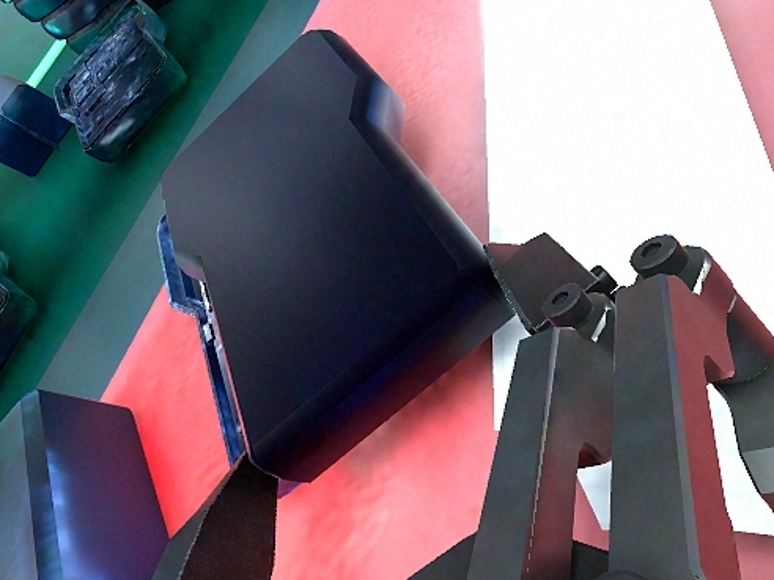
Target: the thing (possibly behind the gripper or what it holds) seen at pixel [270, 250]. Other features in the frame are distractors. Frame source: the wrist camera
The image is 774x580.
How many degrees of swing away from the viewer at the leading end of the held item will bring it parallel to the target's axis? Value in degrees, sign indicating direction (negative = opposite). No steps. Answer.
1
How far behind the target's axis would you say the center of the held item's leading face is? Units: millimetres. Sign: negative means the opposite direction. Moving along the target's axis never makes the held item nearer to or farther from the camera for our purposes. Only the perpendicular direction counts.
-19.4
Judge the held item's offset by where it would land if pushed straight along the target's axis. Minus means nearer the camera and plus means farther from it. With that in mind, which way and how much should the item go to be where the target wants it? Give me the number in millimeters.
+19.4 mm
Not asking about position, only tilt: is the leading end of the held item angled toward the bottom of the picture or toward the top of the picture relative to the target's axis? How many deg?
0 degrees
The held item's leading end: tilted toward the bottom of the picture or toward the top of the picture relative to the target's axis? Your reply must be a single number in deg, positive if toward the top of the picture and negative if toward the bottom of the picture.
0
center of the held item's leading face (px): (321,228)
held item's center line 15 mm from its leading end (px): (294,209)
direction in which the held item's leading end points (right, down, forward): [0.54, 0.46, 0.70]
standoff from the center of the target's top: 1.9 mm
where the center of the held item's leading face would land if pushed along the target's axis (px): (325,230)
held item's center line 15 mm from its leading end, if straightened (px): (294,209)
